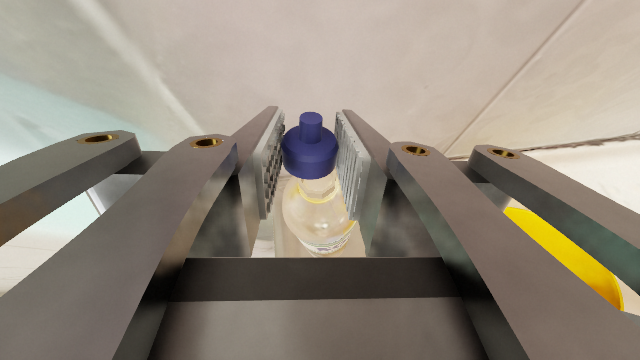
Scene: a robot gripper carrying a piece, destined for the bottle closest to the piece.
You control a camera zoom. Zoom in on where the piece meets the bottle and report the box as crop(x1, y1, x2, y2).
crop(250, 90, 360, 200)
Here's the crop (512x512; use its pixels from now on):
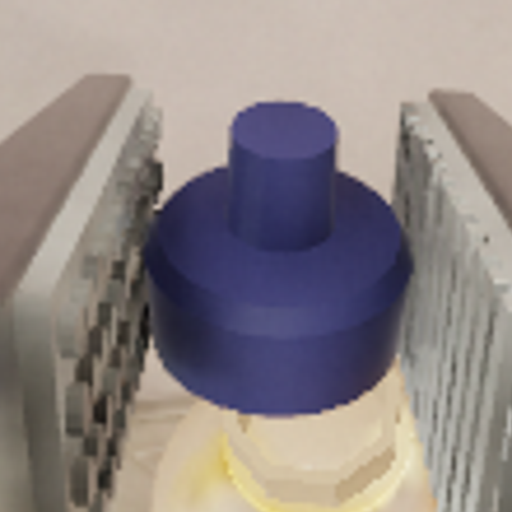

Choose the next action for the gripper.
Tilt the piece's top 9° left and 16° closer to the camera, pivoting on its leading end. Move the piece 2.5 mm right and 3.5 mm closer to the camera. Then slide it straight on.
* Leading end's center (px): (277,324)
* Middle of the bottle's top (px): (313,402)
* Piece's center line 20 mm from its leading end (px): (283,150)
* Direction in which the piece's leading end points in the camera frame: [-0.06, 0.67, 0.74]
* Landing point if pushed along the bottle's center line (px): (286,378)
